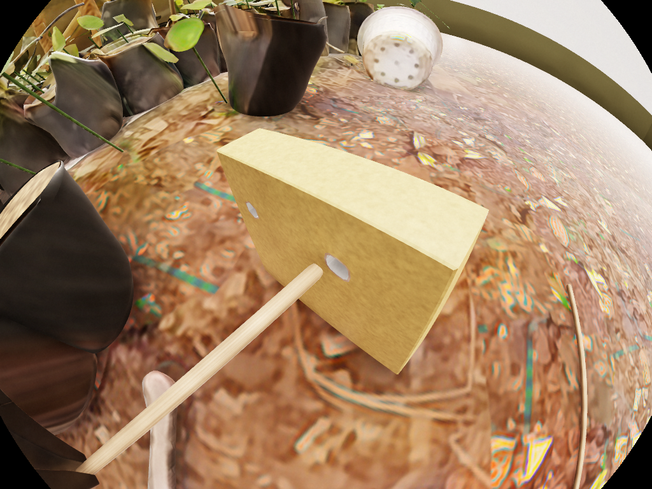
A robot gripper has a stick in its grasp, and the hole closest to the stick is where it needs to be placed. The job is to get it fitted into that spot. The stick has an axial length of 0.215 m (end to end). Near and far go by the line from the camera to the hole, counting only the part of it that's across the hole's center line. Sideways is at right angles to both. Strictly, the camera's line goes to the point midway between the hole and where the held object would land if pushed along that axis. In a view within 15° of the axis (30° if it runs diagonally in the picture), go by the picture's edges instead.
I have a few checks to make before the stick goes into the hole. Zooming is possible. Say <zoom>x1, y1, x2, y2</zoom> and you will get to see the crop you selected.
<zoom>250, 210, 360, 320</zoom>
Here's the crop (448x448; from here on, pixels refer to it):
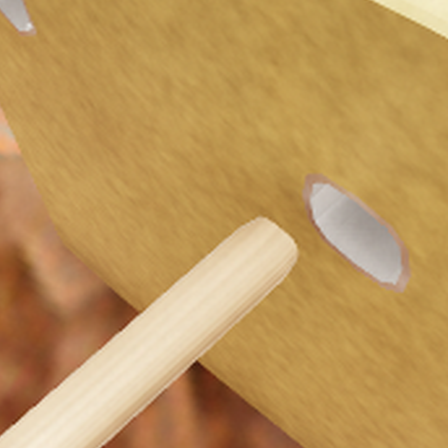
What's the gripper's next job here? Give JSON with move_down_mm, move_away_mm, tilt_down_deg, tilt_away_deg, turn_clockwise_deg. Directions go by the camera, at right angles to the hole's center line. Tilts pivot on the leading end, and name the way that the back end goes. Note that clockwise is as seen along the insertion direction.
{"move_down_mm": 3.9, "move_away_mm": -3.1, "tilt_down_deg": 0, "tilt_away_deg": 0, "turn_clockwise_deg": 0}
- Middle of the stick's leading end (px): [278, 238]
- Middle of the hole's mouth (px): [355, 234]
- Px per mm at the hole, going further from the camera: 5.3
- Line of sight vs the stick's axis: 68°
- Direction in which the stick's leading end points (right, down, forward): [0.67, -0.59, 0.45]
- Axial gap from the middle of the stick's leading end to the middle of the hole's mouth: 4 mm
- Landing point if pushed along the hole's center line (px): [310, 209]
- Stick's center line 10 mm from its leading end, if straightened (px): [188, 318]
